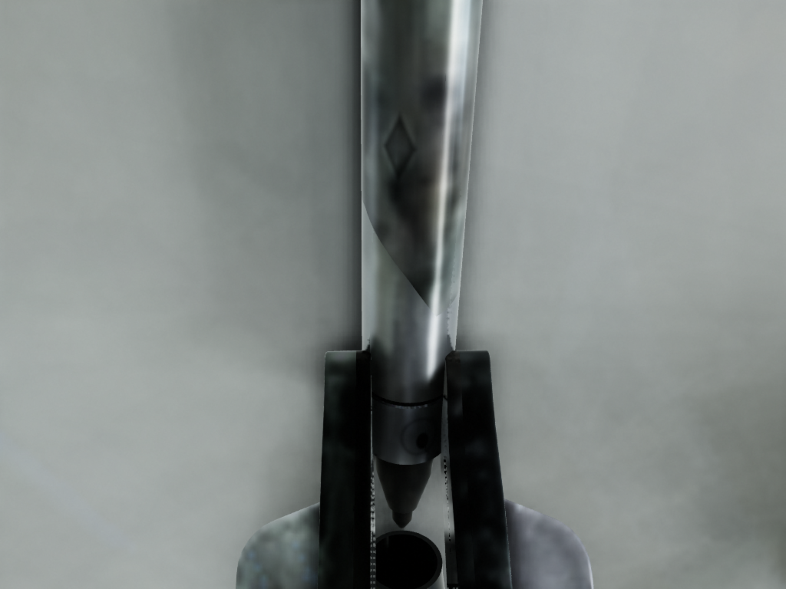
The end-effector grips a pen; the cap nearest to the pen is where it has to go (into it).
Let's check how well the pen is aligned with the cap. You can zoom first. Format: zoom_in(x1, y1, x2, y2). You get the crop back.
zoom_in(270, 369, 490, 589)
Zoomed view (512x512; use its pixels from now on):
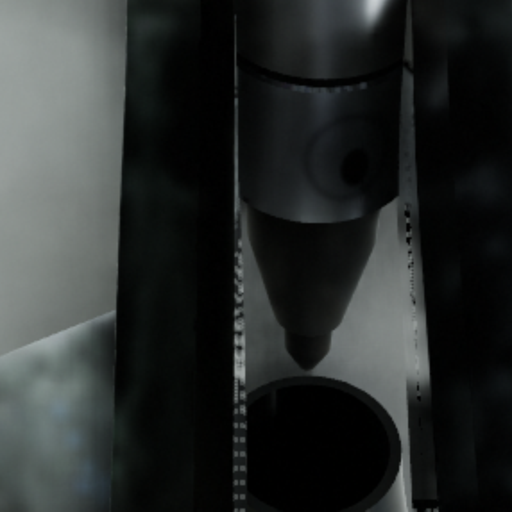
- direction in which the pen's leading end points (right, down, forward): [-0.02, 0.86, 0.50]
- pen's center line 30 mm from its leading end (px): (317,88)
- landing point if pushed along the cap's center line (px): (306,423)
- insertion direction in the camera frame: [0.00, 0.88, 0.48]
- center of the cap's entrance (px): (309,447)
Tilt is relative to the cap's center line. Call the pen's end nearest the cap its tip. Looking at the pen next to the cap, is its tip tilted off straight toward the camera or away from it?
Its tip is tilted off away from the camera.
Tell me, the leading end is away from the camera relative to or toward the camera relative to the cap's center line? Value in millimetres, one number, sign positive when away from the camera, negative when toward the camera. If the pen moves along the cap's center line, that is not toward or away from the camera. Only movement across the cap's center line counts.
2.5
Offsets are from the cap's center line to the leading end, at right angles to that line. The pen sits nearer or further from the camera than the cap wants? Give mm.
Further, 2.5 mm.
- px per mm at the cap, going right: 11.8
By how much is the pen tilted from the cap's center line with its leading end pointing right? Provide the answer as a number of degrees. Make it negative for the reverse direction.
-1
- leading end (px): (307,365)
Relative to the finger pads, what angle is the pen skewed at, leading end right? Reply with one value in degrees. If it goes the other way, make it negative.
-1
